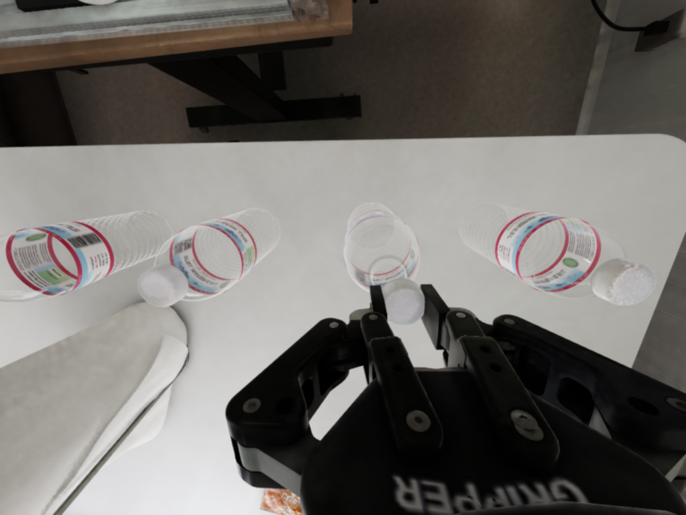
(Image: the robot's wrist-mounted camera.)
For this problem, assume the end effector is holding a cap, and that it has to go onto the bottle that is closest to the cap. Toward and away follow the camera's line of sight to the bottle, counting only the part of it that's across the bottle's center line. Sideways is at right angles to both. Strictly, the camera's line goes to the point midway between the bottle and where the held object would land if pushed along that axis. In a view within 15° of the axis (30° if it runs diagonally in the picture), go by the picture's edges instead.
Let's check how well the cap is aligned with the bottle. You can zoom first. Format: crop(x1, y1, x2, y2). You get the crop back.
crop(320, 220, 450, 350)
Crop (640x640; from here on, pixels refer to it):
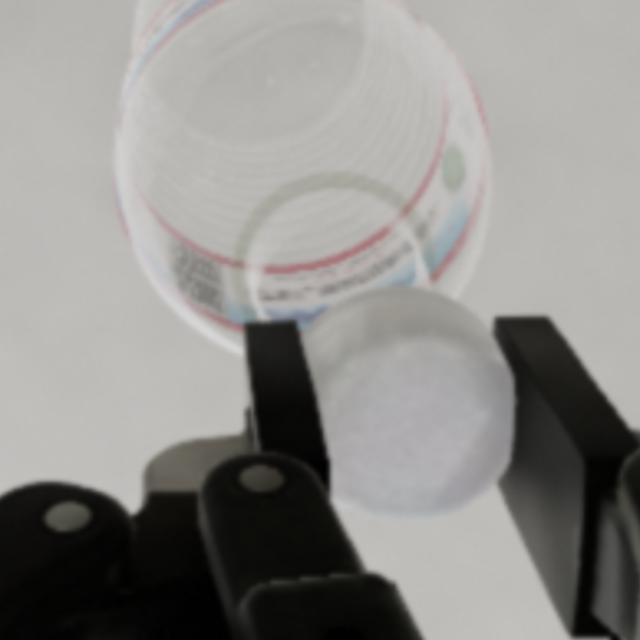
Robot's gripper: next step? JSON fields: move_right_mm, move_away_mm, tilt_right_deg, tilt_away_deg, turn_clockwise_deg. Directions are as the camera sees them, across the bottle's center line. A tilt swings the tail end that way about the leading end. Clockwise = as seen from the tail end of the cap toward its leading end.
{"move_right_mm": -2.3, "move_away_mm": -13.0, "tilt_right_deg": 0, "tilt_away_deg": 2, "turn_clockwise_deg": 0}
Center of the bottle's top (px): (343, 300)
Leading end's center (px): (393, 385)
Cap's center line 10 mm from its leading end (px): (406, 421)
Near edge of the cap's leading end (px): (359, 290)
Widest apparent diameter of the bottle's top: 176 px
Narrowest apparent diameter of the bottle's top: 159 px
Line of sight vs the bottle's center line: 24°
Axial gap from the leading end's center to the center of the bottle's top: 2 mm
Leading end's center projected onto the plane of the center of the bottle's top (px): (391, 380)
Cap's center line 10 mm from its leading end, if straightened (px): (407, 423)
